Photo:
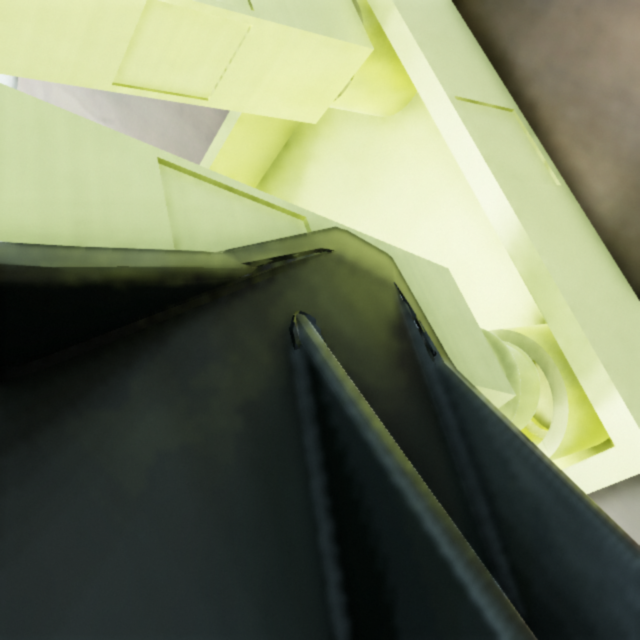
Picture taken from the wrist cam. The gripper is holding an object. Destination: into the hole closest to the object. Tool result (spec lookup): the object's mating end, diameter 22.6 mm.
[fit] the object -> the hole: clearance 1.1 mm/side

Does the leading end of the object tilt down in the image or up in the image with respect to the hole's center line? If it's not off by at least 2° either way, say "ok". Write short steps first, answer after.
Leading end at [500, 391]
10 mm back along its center line: [472, 384]
If it were straight, that would be at [470, 397]
The difference has a component of 12.5 px up in the image
At about 4.87 px/mm, that's 12.5 / 4.87 = 2.6 mm
Its tail end leans asin(2.6 / 10) = 15° that way, so its leading end points down in the image
Answer: down
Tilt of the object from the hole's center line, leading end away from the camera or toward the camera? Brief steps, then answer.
Leading end at [500, 391]
10 mm back along its center line: [472, 384]
If it were straight, that would be at [470, 397]
The difference has a component of 3.5 px toward the camera
At about 3.77 px/mm, that's 3.5 / 3.77 = 0.9 mm
Its tail end leans asin(0.9 / 10) = 5° that way, so its leading end points away from the camera
Answer: away
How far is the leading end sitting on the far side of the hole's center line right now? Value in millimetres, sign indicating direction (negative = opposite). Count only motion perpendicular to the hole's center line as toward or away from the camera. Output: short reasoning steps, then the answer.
Leading end at [500, 391], hole at [503, 399]
Gap along the axis ≈ 5.4 mm
Pushed straight in, it lands at [515, 387]
Its miss has a component of 13.9 px toward the camera
Scale that way ≈ 3.68 px/mm
Offset = 13.9 / 3.68 = 3.8 mm
Answer: -3.8
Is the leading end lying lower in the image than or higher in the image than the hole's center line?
higher
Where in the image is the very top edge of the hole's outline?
[489, 346]
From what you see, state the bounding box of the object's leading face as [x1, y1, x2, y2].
[461, 344, 542, 439]
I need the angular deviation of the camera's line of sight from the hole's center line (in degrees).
37°
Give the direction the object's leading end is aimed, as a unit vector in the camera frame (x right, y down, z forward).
[0.76, 0.21, 0.62]
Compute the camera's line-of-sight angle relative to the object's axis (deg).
35°
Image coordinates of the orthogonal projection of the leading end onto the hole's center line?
[488, 402]
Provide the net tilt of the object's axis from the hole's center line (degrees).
16°
